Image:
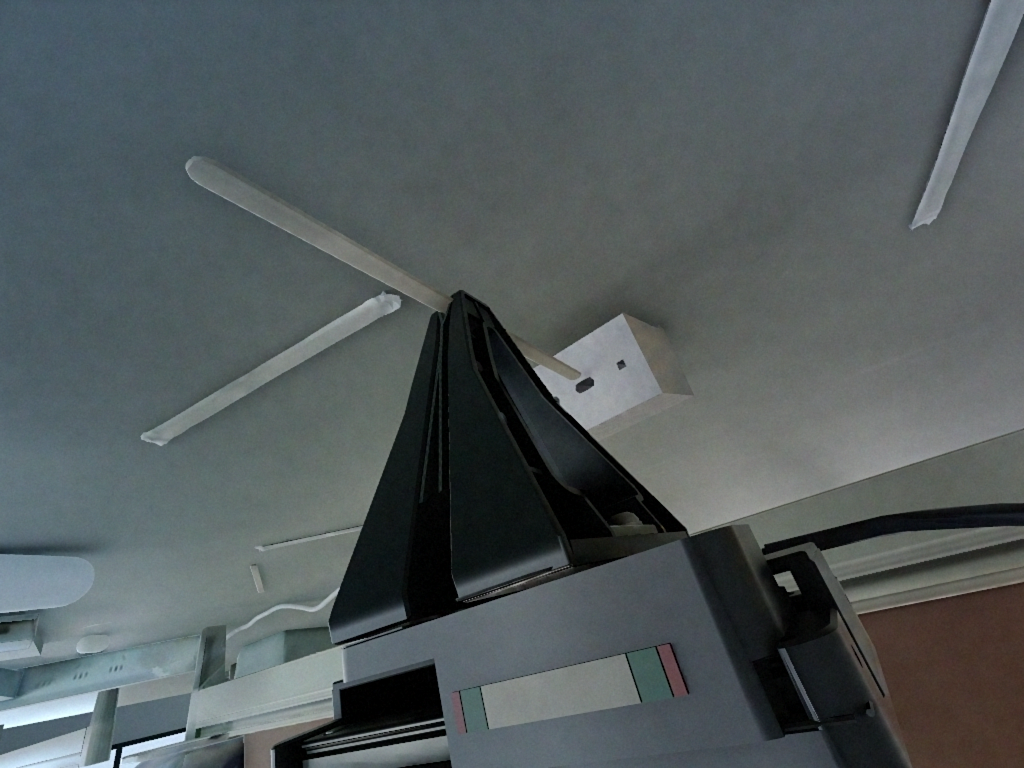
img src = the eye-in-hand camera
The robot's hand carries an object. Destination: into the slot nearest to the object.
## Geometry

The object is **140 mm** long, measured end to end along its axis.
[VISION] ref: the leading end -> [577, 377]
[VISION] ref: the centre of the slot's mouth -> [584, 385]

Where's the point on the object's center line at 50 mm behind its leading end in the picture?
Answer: [506, 338]
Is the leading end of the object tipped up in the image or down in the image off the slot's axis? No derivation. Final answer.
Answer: down
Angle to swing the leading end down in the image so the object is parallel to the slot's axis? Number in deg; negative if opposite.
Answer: -11.2
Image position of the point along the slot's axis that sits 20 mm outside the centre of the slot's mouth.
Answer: [560, 383]
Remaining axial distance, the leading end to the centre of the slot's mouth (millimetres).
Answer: 3.8 mm
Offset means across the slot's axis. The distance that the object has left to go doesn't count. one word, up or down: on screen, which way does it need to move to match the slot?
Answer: down
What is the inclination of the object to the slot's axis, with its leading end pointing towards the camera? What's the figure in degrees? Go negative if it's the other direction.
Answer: 1.4
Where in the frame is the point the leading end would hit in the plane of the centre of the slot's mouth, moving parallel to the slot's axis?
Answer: [581, 378]
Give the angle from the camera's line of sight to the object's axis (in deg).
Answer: 30.4°
